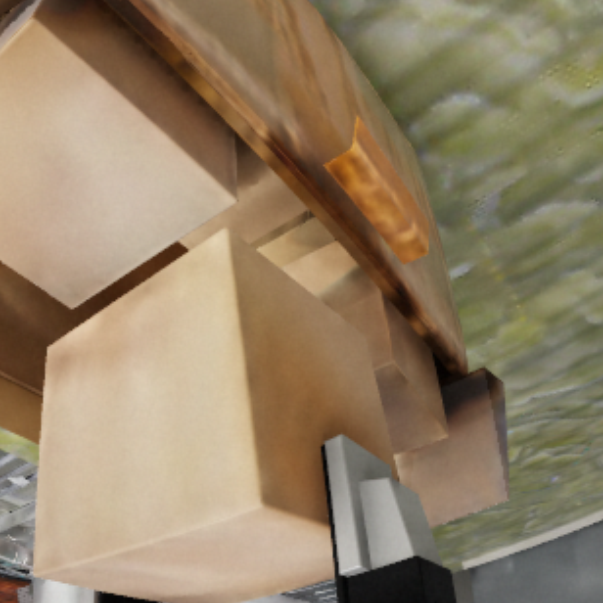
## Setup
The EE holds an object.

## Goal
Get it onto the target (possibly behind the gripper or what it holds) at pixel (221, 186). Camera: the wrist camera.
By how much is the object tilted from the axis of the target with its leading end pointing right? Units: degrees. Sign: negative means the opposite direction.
-4.7
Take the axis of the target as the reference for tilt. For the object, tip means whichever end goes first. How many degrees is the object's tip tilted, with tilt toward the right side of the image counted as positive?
-4.7°
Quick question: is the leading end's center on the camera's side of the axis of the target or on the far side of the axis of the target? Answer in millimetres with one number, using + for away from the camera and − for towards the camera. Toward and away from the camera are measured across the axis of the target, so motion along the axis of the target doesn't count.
-7.4
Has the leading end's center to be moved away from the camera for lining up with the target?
yes
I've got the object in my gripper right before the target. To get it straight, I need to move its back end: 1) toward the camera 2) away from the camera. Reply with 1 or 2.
1
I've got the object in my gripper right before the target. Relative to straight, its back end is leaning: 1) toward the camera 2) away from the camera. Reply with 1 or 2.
2
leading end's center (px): (208, 341)
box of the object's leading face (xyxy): [46, 223, 365, 419]
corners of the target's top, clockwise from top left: (102, 181), (235, 81), (338, 194), (210, 269)
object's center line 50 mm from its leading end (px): (225, 541)
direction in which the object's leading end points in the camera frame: [-0.05, -0.77, 0.63]
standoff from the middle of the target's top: 70.2 mm
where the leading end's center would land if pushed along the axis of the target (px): (210, 168)
